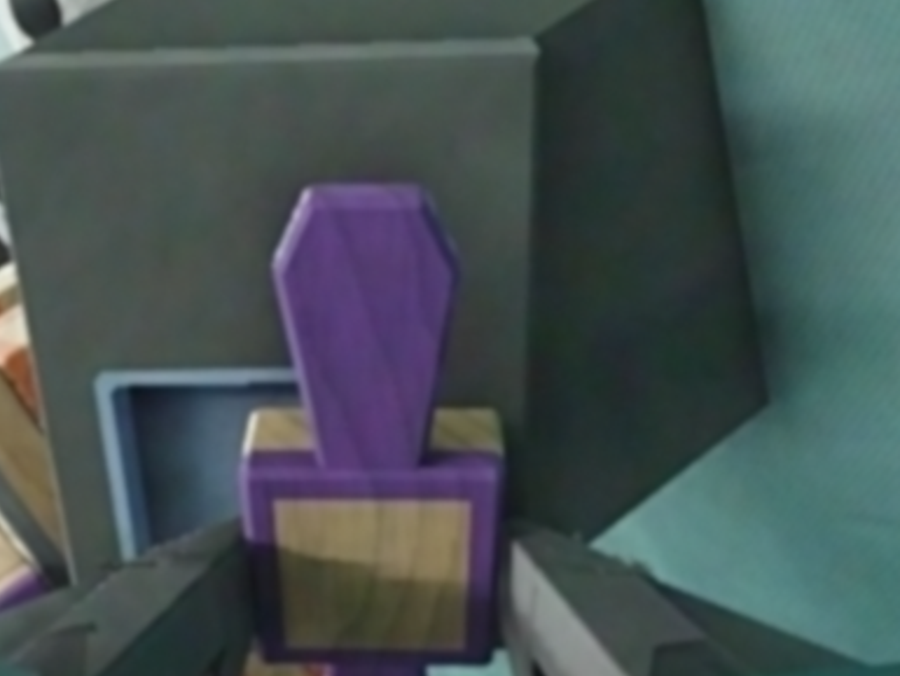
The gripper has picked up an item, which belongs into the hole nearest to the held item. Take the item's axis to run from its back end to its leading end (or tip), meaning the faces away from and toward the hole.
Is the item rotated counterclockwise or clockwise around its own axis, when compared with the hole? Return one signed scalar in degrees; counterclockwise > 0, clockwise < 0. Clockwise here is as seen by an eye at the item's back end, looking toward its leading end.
-1
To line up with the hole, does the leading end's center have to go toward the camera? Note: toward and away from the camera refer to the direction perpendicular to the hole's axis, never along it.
no
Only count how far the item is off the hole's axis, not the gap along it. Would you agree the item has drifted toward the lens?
Yes
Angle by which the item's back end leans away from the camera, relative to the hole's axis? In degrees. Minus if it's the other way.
8
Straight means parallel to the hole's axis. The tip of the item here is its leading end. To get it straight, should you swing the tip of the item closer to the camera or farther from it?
farther
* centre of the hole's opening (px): (247, 499)
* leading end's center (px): (377, 506)
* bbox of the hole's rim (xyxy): [108, 380, 374, 605]
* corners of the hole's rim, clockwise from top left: (108, 385), (364, 380), (374, 602), (142, 605)
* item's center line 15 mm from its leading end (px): (373, 574)
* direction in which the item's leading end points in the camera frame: [0.03, -0.63, 0.77]
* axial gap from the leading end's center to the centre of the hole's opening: 4 mm
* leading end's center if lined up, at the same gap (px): (243, 513)
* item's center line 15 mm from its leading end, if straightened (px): (373, 560)
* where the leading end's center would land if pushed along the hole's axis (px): (379, 492)
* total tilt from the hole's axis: 8°
